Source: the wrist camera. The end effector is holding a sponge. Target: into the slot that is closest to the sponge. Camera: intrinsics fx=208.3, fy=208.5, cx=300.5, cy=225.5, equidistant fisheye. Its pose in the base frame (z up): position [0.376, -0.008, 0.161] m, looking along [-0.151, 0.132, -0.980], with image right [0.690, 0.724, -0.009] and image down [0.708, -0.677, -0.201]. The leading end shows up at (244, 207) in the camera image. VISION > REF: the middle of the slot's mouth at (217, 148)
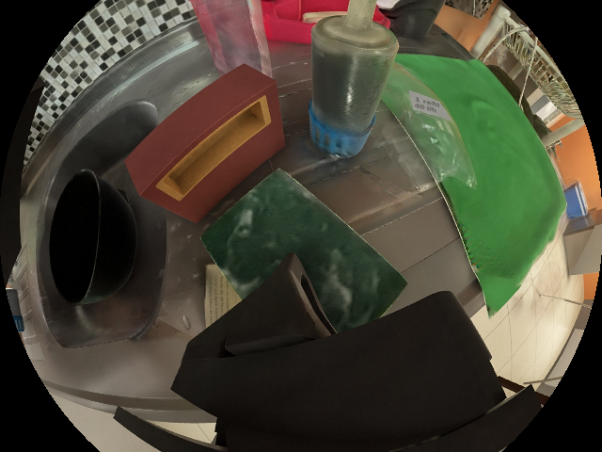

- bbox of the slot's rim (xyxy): [162, 100, 265, 195]
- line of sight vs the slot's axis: 50°
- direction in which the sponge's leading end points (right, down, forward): [-0.67, -0.65, 0.36]
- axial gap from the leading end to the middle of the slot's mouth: 29.1 mm
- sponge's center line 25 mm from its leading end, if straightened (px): (266, 232)
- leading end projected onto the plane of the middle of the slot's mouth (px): (221, 182)

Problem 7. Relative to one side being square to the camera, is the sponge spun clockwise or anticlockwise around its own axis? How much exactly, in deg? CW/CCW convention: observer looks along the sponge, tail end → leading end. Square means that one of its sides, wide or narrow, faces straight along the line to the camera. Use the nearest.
1° clockwise

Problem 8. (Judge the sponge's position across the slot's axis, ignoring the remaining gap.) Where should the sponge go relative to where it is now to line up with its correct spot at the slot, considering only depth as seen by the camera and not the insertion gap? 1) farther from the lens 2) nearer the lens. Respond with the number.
2

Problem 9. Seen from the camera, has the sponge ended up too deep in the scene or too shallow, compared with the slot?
Too deep

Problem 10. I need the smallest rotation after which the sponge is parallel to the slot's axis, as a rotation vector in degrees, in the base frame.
[0, 13, 0]

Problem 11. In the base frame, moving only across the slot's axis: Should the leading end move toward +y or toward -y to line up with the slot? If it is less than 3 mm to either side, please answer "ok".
+y

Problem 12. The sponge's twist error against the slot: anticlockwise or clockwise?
The twist error is clockwise.

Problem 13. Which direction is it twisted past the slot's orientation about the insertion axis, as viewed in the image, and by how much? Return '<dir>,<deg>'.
clockwise,2

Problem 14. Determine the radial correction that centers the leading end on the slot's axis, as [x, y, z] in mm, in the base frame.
[0.0, 12.1, 35.5]

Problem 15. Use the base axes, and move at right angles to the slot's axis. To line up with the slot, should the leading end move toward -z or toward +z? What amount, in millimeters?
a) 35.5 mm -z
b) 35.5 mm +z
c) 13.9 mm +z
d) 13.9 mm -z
b

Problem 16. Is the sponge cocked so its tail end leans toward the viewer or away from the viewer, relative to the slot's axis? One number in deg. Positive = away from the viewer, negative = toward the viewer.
-13

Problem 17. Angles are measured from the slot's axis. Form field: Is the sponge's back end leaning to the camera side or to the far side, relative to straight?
The back end leans 13° to the camera side.
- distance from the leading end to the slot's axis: 37.5 mm
